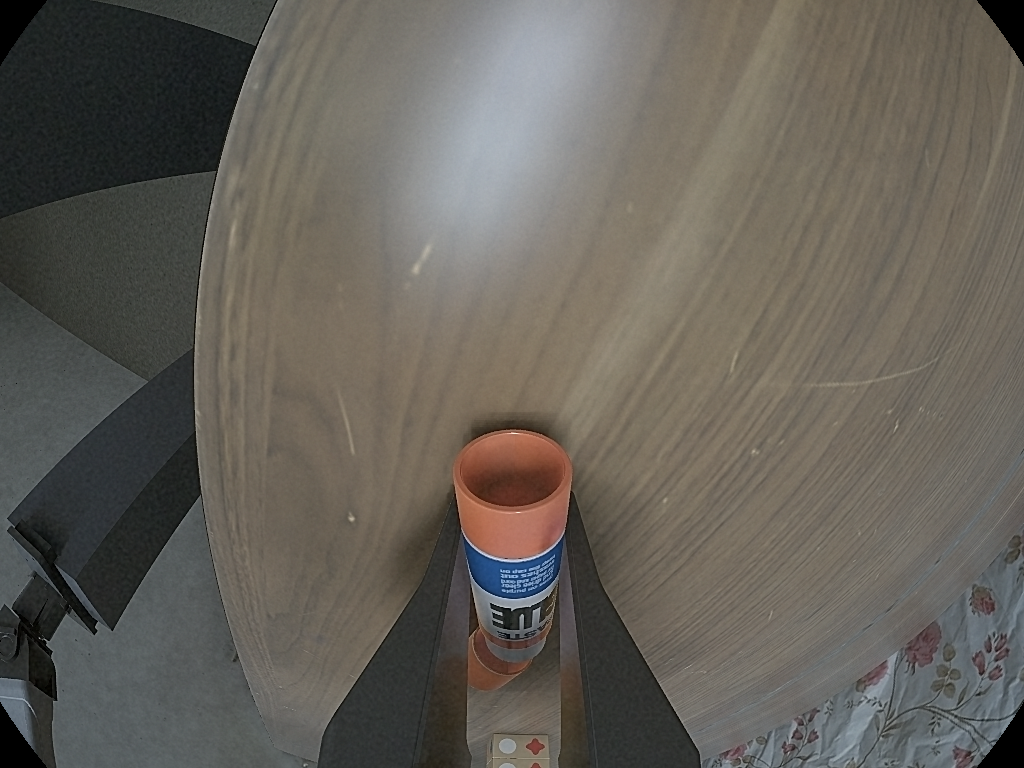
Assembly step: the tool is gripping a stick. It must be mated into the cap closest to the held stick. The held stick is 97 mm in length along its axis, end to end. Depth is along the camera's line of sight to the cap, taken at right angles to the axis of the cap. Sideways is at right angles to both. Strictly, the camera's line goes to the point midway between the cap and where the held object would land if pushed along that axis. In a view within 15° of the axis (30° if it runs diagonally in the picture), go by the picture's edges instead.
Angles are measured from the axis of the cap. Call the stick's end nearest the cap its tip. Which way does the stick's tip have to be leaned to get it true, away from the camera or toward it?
Toward
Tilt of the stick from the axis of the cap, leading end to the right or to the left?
right
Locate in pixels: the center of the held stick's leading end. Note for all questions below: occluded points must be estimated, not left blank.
(515, 635)
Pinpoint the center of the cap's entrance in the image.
(504, 645)
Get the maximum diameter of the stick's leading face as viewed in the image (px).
61 px
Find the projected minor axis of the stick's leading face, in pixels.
53 px
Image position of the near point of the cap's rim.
(485, 663)
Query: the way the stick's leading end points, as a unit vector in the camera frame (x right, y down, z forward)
[0.01, 0.84, 0.54]
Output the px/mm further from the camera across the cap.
1.9
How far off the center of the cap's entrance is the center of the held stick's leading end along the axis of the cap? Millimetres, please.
11.7 mm
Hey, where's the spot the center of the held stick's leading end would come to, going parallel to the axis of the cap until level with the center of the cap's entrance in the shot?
(504, 646)
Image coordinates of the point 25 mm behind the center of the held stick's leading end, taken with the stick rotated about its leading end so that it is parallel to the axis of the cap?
(544, 607)
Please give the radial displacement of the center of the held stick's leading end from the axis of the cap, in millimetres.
0.3 mm
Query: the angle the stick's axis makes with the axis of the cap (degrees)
25°
